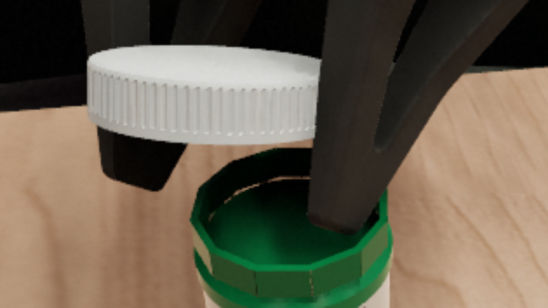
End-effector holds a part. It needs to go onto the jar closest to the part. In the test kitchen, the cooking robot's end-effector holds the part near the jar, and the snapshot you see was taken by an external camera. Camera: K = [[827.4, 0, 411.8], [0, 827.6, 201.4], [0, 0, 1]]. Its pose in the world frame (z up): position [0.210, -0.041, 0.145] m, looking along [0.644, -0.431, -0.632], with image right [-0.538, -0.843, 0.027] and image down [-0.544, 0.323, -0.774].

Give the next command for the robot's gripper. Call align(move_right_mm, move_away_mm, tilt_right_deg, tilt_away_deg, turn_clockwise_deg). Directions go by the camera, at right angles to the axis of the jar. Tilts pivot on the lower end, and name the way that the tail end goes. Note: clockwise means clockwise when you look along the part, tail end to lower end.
align(10.8, -5.7, -8, -21, 0)

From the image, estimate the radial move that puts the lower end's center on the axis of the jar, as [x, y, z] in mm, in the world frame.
[-9.1, -8.1, 0.0]

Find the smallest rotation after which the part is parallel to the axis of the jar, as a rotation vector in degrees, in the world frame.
[-15, -17, 0]

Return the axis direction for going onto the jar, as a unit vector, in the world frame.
[0.00, 0.00, -1.00]

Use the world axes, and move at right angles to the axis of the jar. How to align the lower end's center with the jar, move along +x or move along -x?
-x
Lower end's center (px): (218, 116)
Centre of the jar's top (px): (291, 203)
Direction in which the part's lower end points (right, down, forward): [-0.08, 0.95, 0.29]
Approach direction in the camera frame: [-0.03, 0.77, 0.63]
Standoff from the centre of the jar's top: 16.0 mm
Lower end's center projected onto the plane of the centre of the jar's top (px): (228, 190)
